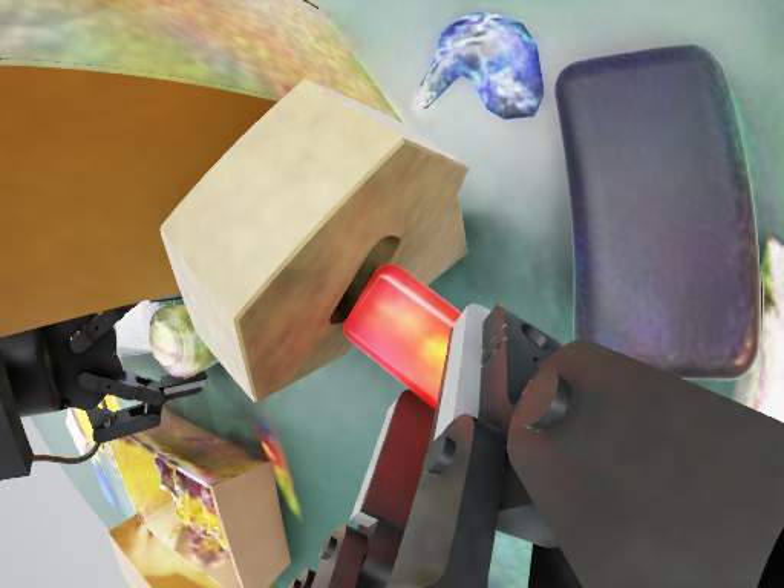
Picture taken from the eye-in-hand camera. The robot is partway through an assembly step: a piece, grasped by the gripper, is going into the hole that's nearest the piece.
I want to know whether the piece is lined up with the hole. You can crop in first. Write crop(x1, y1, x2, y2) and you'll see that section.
crop(260, 190, 490, 420)
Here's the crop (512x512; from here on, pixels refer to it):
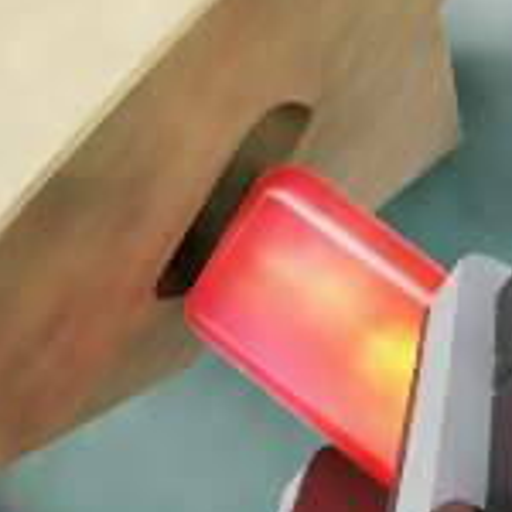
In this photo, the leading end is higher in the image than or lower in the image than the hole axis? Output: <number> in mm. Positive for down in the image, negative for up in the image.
2.8
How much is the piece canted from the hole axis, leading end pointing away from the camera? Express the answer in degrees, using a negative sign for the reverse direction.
-1
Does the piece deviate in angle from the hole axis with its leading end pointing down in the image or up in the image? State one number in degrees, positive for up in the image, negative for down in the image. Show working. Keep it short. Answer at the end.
Leading end at (229, 235)
20 mm back along its center line: (366, 345)
If it were straight, that would be at (360, 352)
The difference has a component of 8.7 px up in the image
At about 9.16 px/mm, that's 8.7 / 9.16 = 0.9 mm
Its back end leans asin(0.9 / 20) = 3° that way, so its leading end points down in the image
=> -3
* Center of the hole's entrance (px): (231, 206)
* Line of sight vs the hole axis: 71°
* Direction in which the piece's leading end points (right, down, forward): [-0.77, -0.60, 0.23]
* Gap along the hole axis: 2.2 mm
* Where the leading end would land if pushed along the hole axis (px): (215, 223)
